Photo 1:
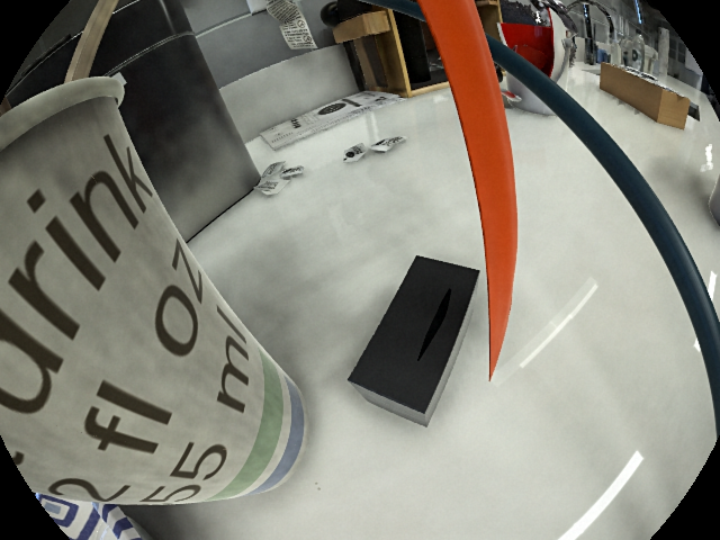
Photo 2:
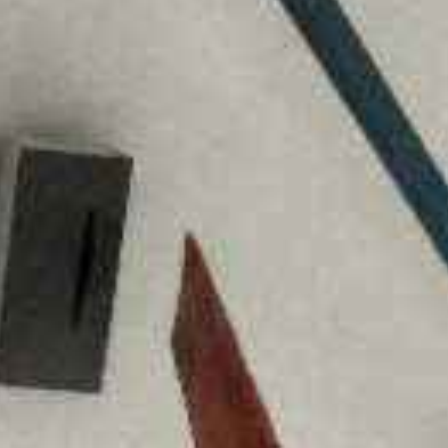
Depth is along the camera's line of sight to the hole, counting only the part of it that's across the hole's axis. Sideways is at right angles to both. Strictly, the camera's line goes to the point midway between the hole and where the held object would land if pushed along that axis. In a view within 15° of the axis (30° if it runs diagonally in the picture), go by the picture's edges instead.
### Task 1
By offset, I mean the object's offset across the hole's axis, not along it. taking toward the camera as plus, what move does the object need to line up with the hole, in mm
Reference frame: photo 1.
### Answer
-3 mm

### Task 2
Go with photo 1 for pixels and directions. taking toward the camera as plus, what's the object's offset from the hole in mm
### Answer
+3 mm

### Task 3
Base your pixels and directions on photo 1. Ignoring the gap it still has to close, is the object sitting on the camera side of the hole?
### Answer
Yes

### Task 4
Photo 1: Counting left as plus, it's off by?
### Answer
-20 mm

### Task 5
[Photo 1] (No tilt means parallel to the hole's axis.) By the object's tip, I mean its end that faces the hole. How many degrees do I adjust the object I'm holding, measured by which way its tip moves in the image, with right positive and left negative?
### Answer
-9.9°

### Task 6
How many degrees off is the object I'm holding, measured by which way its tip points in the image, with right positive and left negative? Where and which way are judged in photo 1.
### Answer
9.9°

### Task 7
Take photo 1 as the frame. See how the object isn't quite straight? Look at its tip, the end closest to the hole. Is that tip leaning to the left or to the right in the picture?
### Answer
Right
